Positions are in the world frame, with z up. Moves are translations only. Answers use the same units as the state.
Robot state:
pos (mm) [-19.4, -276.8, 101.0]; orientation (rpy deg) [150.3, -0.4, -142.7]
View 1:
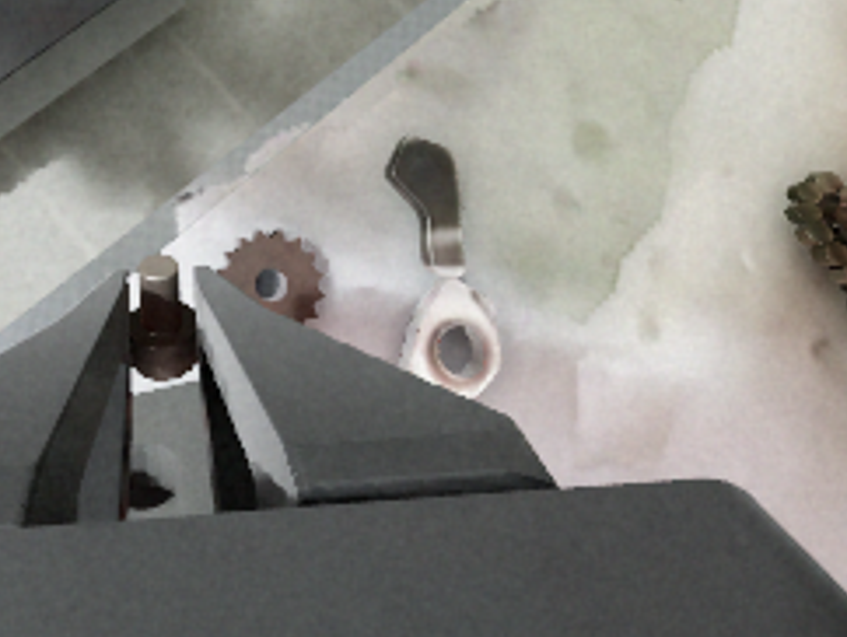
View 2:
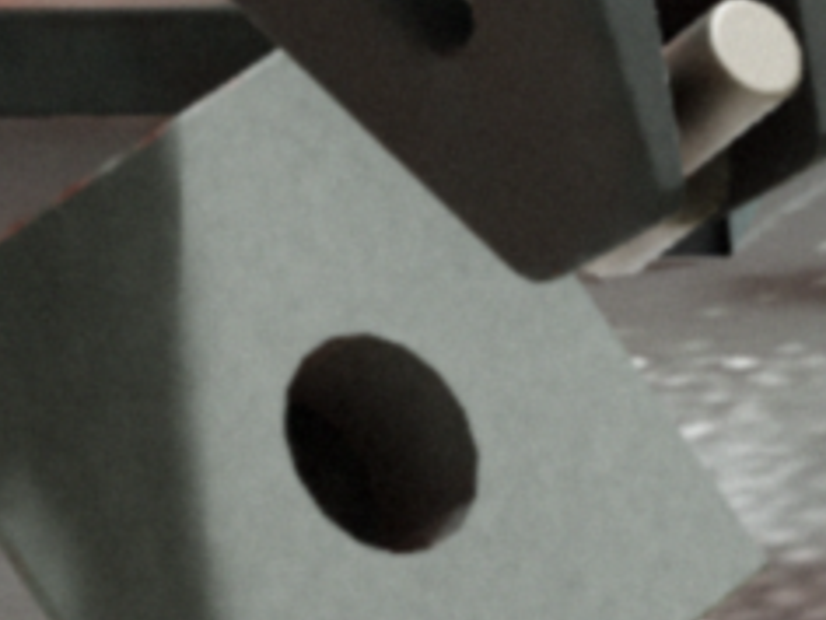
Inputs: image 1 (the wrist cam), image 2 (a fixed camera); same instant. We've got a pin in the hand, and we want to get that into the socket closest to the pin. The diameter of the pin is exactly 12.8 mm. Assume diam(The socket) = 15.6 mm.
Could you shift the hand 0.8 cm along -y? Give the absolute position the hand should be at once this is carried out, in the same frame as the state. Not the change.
[-19.4, -284.8, 101.0]
